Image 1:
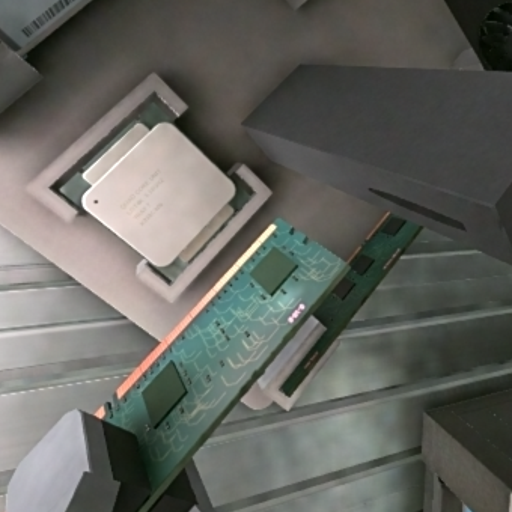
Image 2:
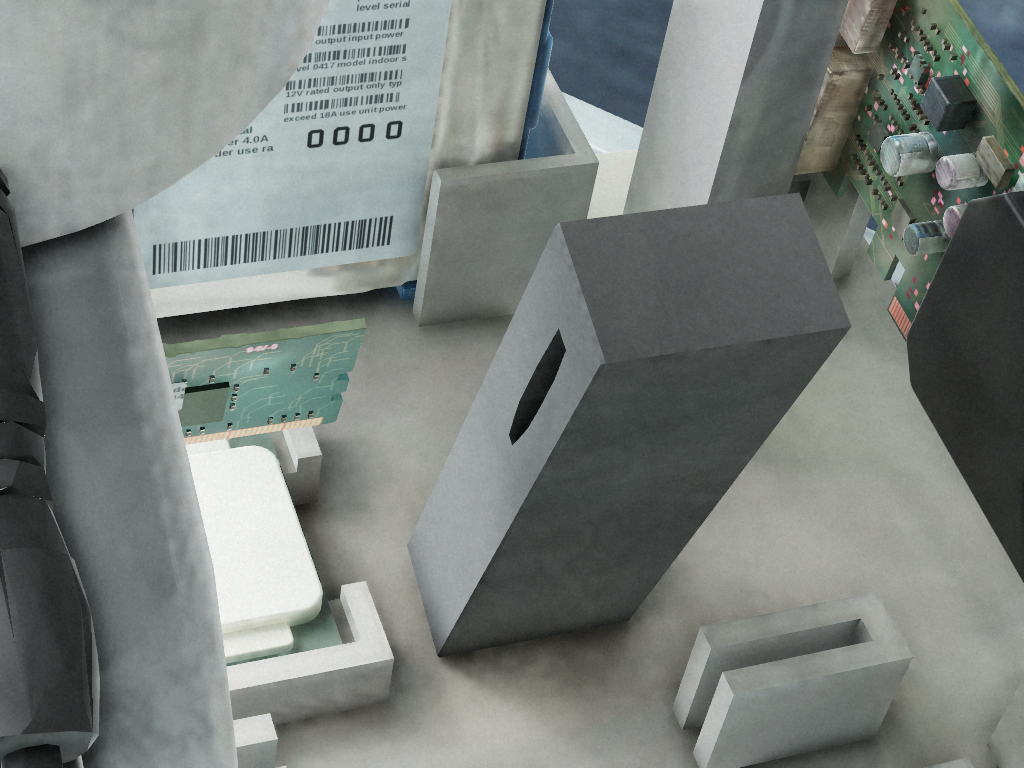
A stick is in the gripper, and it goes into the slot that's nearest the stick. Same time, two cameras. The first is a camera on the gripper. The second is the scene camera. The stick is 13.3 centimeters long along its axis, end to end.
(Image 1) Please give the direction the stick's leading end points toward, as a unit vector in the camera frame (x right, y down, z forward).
[0.67, -0.71, 0.22]
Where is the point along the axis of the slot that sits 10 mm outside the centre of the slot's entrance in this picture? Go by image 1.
[387, 235]
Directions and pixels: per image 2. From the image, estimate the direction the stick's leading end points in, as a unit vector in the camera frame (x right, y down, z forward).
[0.94, -0.14, 0.31]
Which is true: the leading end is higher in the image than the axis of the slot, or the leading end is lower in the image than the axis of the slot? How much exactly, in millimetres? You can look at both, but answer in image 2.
higher, 7.0 mm
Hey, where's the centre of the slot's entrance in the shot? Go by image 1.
[411, 206]
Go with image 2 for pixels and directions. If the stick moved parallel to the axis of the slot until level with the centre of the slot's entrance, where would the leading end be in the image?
[501, 350]
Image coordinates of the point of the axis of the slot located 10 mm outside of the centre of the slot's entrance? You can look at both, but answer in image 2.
[471, 402]
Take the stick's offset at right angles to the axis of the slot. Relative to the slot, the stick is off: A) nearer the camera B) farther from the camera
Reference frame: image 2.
B
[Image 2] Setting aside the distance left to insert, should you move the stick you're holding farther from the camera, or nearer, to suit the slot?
Nearer
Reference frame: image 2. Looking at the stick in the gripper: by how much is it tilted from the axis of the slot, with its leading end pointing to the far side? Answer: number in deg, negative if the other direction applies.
-1
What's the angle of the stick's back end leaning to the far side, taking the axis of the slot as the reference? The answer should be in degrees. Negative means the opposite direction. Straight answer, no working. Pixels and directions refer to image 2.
1
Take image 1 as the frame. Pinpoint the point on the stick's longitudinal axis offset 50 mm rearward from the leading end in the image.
[161, 407]
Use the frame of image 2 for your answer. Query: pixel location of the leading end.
[349, 372]
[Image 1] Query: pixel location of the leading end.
[310, 239]
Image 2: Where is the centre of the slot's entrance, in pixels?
[535, 392]
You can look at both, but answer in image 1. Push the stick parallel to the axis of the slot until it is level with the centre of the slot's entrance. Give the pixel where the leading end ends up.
[370, 169]
